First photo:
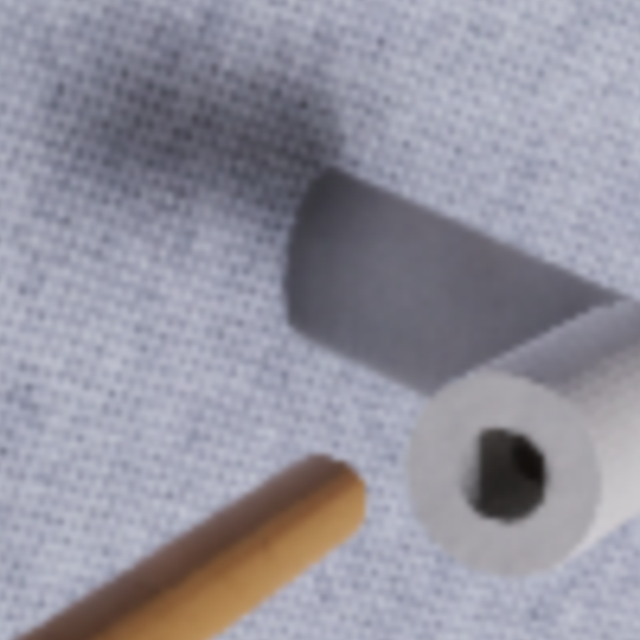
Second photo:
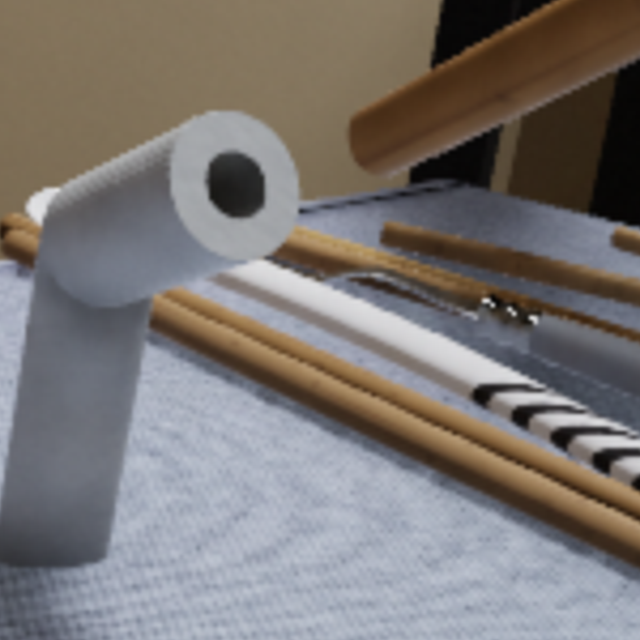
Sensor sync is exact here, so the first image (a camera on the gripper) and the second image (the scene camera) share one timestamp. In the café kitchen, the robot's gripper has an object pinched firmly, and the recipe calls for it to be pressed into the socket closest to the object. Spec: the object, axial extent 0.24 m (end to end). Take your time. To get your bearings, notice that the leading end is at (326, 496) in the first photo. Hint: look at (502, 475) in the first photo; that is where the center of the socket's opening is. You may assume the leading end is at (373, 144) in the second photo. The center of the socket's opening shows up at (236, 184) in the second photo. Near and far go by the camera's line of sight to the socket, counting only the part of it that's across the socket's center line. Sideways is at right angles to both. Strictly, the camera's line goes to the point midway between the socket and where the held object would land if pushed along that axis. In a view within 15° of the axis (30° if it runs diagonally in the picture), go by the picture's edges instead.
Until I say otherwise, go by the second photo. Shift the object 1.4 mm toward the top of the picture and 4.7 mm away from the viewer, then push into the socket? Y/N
No. Tilt the object's rear end 3 deg toward the bottom of the picture, pivoting on its leading end. Then make that move, and slide it straight in.
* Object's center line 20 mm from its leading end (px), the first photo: (222, 568)
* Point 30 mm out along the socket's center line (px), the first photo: (348, 565)
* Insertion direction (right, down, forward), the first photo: [0.30, -0.05, 0.95]
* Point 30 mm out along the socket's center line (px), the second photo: (414, 110)
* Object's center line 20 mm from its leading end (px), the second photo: (522, 67)
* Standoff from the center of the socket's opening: 28.6 mm
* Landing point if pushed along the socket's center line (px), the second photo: (206, 211)
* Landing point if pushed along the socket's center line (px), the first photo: (475, 416)
